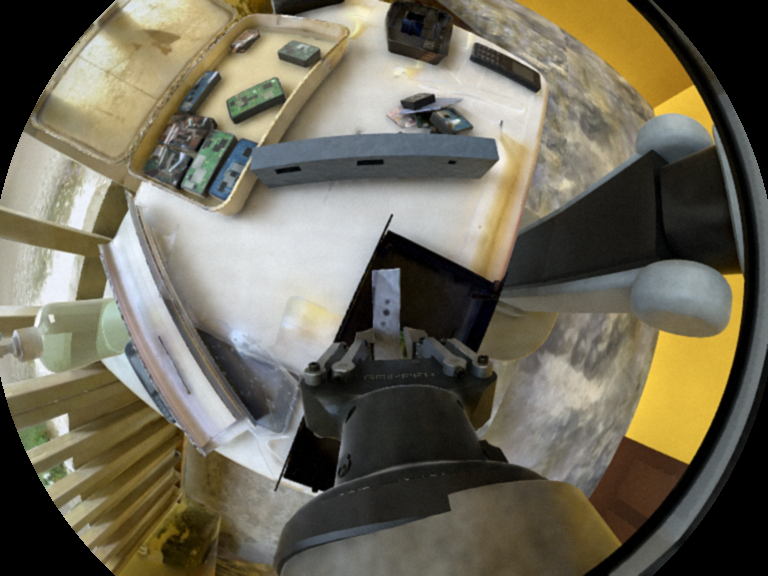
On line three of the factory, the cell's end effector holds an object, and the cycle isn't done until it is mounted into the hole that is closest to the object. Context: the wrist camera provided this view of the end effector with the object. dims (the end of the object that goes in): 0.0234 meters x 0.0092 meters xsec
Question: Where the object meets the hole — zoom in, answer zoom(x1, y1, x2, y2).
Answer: zoom(270, 140, 570, 440)
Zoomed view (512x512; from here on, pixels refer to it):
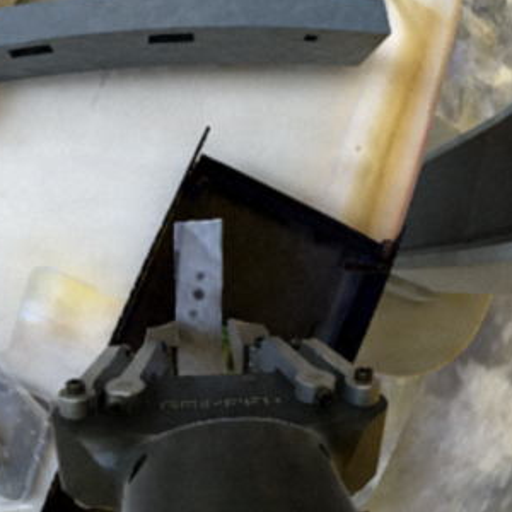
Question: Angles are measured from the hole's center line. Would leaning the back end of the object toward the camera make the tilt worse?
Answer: No
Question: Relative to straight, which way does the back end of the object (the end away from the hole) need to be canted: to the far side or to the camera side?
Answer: Camera side
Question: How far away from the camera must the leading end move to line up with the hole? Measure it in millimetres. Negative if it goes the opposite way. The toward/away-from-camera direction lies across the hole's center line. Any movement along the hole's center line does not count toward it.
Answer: 6.1
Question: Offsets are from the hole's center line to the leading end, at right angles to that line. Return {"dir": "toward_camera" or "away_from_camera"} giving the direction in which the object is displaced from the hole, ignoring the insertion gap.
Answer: {"dir": "toward_camera"}
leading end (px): [198, 220]
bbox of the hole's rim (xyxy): [147, 32, 194, 43]
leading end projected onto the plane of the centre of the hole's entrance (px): [186, 32]
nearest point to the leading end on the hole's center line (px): [180, 222]
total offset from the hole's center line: 10.5 mm
